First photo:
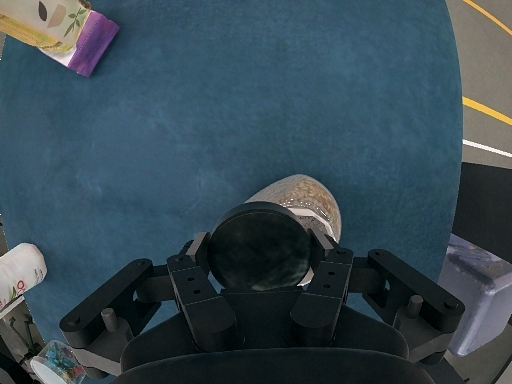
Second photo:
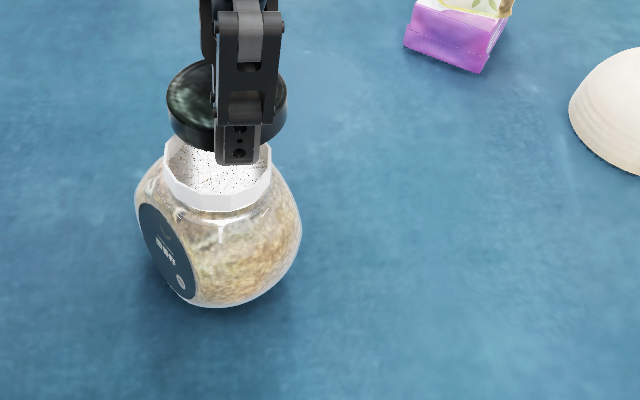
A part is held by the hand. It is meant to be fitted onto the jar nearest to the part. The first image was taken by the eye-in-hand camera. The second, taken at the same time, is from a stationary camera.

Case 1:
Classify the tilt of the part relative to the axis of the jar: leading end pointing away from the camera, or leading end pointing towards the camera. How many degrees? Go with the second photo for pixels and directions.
1° towards
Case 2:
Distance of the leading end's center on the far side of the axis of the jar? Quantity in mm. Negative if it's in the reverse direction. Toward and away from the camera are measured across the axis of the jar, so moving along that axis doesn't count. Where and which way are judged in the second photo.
26.7
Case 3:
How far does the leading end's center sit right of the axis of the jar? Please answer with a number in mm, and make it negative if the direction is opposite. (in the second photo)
5.4
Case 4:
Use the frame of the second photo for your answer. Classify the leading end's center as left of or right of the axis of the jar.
right
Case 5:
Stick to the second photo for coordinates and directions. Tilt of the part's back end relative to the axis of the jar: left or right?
left
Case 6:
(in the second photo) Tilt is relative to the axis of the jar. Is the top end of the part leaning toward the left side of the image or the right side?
Left side
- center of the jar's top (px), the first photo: (297,252)
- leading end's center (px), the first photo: (259,247)
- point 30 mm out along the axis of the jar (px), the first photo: (307,273)
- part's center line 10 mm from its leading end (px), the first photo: (259,255)
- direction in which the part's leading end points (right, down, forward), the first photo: [-0.01, -0.28, 0.96]
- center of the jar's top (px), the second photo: (217,155)
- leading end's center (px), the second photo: (228,112)
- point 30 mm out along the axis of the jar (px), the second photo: (218,111)
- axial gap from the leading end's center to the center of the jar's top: 5.8 mm
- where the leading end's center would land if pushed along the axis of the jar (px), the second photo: (228,120)
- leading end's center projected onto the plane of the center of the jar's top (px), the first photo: (258,244)
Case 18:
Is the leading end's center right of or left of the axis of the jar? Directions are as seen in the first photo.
left
